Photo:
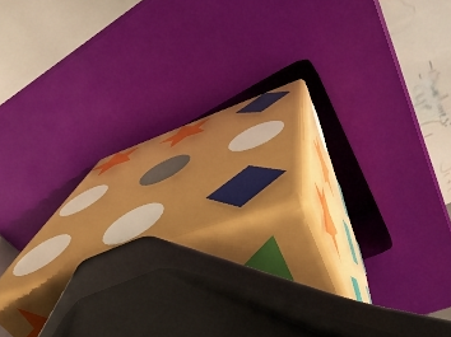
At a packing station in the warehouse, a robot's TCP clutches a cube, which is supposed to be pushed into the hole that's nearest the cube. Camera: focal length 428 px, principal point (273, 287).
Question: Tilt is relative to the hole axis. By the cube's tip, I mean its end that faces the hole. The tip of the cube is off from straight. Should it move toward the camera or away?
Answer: toward
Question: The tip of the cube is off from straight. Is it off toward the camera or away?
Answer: away
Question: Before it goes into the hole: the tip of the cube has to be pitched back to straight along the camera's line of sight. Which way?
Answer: Toward the lens
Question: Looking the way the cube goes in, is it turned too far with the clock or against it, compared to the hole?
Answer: With it
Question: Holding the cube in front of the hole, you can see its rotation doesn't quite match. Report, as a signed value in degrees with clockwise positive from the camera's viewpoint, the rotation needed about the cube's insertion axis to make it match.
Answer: -7 degrees
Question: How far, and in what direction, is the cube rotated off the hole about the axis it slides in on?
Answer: 7 degrees clockwise
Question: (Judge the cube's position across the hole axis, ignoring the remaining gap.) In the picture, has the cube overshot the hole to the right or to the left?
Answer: It has overshot to the left.
